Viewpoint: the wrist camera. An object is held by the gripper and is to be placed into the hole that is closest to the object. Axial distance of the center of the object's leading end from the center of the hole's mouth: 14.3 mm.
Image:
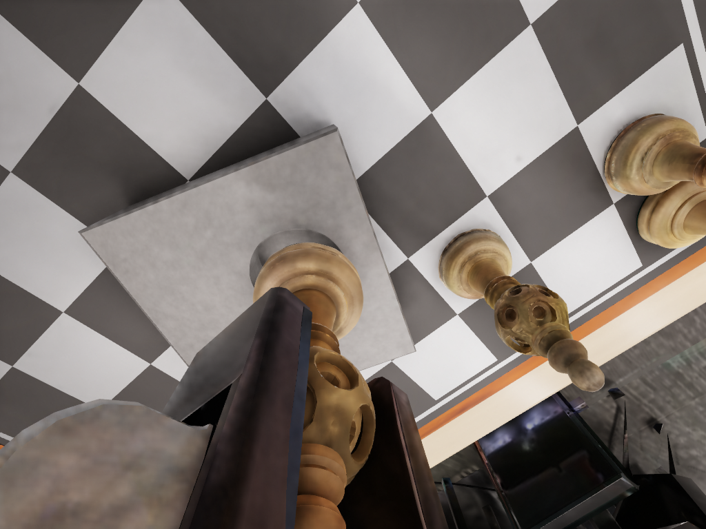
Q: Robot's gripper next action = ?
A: Move the object 3.3 mm left and 3.2 mm away from the camera. Then push it straight in.
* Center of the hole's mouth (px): (299, 273)
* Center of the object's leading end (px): (309, 287)
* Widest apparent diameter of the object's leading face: 102 px
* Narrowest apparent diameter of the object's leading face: 88 px
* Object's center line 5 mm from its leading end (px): (309, 296)
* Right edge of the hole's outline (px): (348, 277)
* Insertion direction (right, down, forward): [-0.10, -0.43, 0.90]
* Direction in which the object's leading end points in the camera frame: [-0.09, -0.41, 0.91]
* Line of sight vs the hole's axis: 27°
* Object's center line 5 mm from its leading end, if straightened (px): (309, 297)
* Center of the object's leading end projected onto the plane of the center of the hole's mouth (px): (310, 265)
